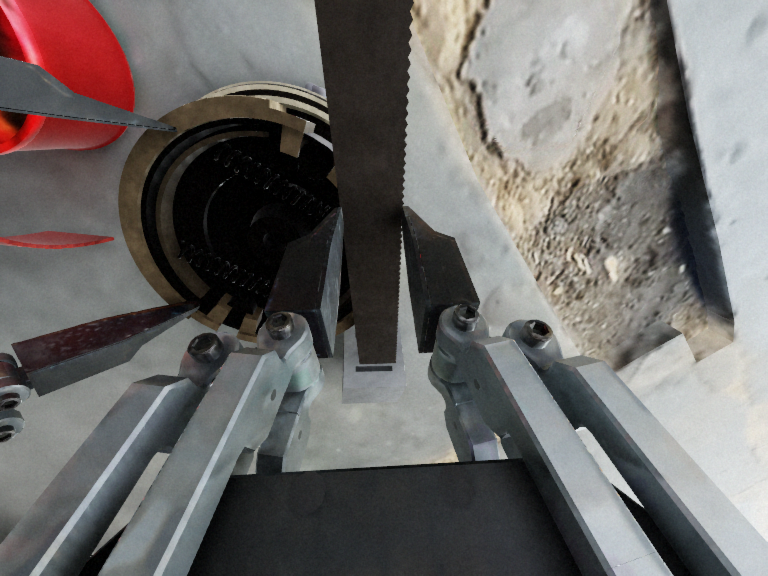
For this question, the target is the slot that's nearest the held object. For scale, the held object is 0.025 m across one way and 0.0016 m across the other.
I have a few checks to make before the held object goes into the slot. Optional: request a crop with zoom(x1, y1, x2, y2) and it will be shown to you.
zoom(300, 210, 470, 380)
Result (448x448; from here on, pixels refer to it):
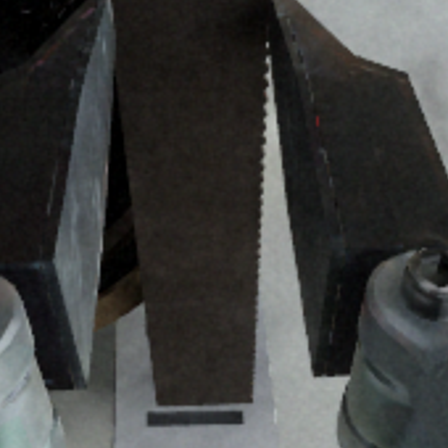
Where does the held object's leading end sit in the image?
(205, 402)
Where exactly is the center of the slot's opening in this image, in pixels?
(195, 418)
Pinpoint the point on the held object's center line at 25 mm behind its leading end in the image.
(203, 345)
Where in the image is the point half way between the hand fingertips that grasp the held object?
(190, 6)
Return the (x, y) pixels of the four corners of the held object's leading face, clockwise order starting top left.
(156, 401), (252, 398), (253, 403), (156, 407)
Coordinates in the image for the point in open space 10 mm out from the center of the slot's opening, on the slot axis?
(199, 405)
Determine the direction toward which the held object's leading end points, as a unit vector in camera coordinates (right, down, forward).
[0.00, 0.73, 0.69]
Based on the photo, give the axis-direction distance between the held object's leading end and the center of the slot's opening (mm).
19
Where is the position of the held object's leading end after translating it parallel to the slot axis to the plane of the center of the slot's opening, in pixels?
(197, 427)
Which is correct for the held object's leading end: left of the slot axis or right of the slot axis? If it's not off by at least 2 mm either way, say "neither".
neither
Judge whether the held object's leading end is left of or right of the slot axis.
right
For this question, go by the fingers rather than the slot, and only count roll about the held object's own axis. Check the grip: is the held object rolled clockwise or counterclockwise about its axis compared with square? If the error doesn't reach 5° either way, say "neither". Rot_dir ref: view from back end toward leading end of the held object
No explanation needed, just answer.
neither
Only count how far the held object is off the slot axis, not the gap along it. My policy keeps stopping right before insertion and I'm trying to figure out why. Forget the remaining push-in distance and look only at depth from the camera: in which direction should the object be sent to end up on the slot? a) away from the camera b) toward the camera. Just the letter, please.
a
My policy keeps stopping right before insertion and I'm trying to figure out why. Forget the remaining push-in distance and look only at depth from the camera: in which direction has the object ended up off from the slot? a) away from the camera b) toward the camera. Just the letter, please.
b
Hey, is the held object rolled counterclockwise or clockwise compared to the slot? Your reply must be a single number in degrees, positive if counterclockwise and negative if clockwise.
-2
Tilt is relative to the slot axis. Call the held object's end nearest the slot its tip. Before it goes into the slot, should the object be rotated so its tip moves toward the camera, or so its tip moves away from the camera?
It should be rotated so its tip moves away from the camera.
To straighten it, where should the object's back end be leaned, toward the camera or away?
It should be leaned toward the camera.
